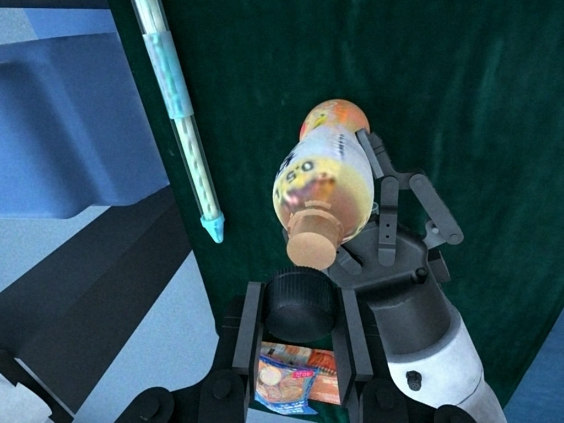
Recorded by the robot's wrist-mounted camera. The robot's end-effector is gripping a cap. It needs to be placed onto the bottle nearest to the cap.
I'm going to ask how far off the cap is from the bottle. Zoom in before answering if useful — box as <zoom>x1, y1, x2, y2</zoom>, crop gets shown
<zoom>230, 220, 370, 360</zoom>
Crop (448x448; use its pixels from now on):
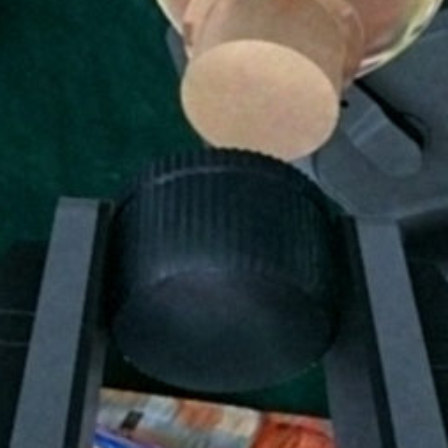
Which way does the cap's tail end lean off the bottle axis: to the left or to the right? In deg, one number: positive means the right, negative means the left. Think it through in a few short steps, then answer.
Leading end at (220, 222)
10 mm back along its center line: (220, 285)
If it were straight, that would be at (207, 281)
The difference has a component of 14.2 px to the right
At about 7.89 px/mm, that's 14.2 / 7.89 = 1.8 mm
Its tail end leans asin(1.8 / 10) = 10° that way, so its leading end points to the left
Answer: 10
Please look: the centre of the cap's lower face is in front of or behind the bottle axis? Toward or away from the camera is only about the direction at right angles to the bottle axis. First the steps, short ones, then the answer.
Leading end at (220, 222), bottle at (258, 104)
Gap along the axis ≈ 24.3 mm
Pushed straight on, it lands at (246, 105)
Its miss has a component of 4.1 px away from the viewer
Scale that way ≈ 4.78 px/mm
Offset = 4.1 / 4.78 = 0.9 mm
Answer: behind
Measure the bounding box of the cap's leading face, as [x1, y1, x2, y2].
[110, 146, 330, 288]
